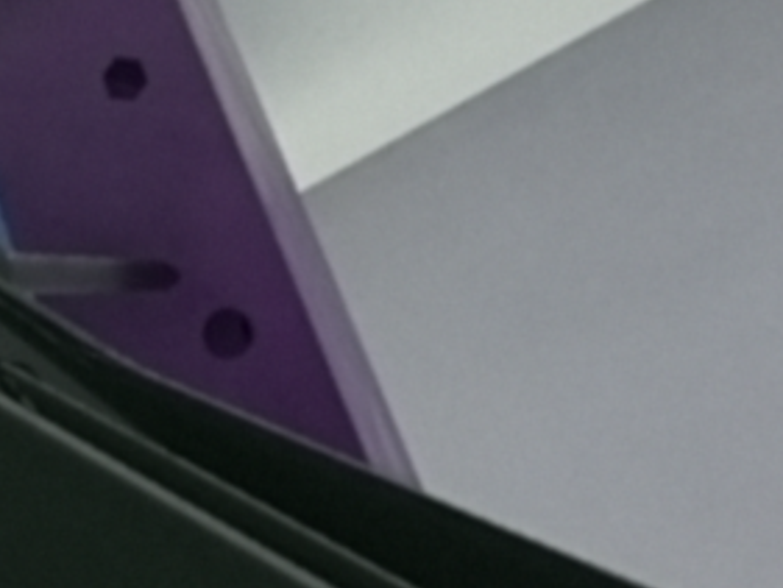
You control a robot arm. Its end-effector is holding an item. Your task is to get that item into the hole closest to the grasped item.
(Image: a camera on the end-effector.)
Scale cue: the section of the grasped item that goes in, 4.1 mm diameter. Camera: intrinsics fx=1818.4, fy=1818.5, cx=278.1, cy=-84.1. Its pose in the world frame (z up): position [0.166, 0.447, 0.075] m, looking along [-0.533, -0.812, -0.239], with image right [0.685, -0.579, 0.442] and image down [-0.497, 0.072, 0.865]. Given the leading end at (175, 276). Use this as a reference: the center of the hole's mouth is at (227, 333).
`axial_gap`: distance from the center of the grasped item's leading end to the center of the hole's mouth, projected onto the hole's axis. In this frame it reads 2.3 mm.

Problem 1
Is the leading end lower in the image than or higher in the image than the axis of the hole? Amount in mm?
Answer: higher, 7.6 mm
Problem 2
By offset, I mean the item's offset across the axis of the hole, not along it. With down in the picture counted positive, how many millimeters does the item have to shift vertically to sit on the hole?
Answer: 7.6 mm
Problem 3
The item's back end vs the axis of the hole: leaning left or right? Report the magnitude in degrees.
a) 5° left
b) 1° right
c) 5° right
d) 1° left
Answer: a
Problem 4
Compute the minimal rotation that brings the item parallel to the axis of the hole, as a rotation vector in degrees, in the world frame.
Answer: [3, -2, -4]
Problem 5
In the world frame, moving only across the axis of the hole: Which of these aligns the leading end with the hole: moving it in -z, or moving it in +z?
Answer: +z
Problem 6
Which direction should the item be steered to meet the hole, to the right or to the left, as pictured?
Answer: It should be steered to the right.
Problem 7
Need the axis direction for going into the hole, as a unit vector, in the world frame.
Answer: [-0.48, -0.88, 0.00]
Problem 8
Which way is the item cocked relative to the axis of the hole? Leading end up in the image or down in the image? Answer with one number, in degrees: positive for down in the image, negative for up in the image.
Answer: 1
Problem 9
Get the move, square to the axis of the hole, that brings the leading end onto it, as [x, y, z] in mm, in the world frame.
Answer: [2.3, -1.3, 9.8]
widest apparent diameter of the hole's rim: 53 px
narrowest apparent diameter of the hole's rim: 51 px
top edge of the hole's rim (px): (227, 306)
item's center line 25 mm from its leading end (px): (111, 275)
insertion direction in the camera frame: [0.18, 0.18, 0.97]
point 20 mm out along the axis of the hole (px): (194, 340)
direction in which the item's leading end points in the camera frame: [0.26, 0.19, 0.95]
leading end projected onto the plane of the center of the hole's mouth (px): (179, 276)
